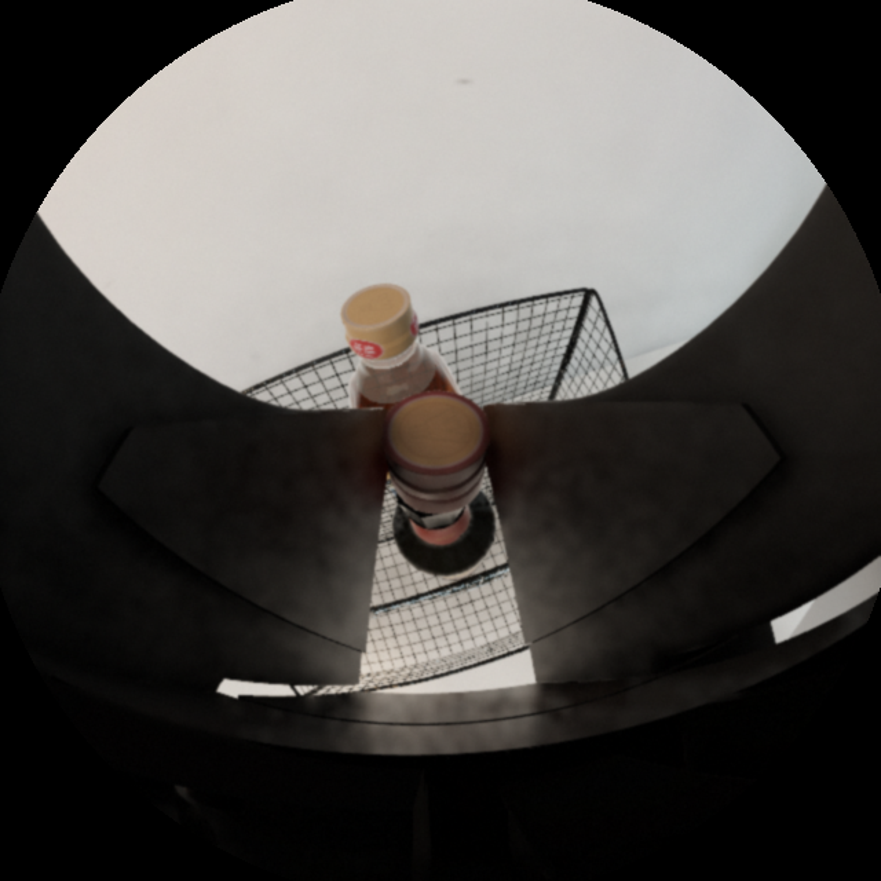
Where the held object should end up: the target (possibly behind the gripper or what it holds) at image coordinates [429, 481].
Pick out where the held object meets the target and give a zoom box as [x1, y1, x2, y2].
[350, 430, 510, 590]
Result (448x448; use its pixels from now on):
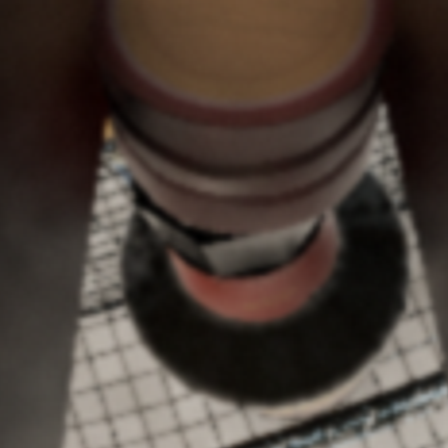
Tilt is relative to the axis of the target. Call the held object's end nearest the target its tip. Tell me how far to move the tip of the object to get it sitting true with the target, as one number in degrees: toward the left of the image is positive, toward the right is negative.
-6°
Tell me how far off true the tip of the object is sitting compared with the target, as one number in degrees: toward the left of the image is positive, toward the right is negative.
6°
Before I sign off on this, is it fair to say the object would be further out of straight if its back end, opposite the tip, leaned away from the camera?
Yes
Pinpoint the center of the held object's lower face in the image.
x=246, y=124
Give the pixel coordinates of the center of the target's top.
x=223, y=144
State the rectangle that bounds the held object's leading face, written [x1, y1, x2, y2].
[120, 24, 374, 240]
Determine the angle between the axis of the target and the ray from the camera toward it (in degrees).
20
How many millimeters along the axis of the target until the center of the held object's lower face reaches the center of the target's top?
5 mm
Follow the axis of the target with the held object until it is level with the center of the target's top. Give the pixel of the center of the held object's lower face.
x=250, y=138
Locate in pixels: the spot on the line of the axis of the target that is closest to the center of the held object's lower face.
x=218, y=130
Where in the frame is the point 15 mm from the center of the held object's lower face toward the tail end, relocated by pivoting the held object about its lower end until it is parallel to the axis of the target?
x=234, y=76
